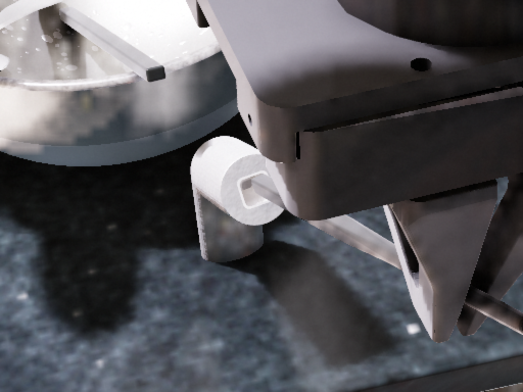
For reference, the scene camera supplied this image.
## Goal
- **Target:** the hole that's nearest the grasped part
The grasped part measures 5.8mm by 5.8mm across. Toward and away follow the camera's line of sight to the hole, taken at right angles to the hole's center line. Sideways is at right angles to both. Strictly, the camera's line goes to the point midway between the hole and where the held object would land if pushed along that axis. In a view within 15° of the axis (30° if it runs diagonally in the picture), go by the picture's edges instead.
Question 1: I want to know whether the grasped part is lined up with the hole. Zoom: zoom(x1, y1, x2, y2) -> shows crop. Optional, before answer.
zoom(210, 120, 320, 230)
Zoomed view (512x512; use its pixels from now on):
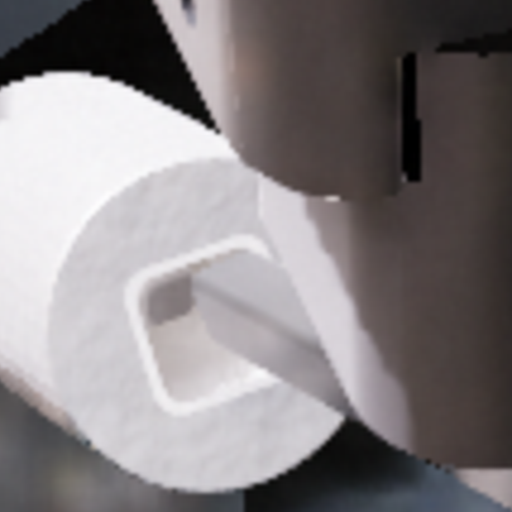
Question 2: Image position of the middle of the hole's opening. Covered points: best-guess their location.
[212, 325]
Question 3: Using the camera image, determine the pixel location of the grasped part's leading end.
[233, 296]
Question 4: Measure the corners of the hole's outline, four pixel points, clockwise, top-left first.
[130, 284], [254, 240], [293, 365], [169, 409]
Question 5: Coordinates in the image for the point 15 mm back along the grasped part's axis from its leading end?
[281, 322]
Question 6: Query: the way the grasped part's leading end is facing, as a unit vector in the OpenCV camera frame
[-0.23, -0.13, 0.97]
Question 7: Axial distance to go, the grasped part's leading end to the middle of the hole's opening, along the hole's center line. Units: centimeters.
1.15 cm
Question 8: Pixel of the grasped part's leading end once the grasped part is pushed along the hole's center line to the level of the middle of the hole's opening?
[197, 274]
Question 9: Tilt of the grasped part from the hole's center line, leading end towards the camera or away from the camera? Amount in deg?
Away, 1°
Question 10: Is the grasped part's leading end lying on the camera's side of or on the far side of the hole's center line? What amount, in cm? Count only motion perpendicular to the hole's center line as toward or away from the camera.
Camera's side, 0.31 cm
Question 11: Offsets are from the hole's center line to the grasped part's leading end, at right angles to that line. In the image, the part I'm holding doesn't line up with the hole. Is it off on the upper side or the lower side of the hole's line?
upper
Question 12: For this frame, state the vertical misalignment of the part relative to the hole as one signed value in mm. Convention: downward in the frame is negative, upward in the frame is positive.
+2.6 mm
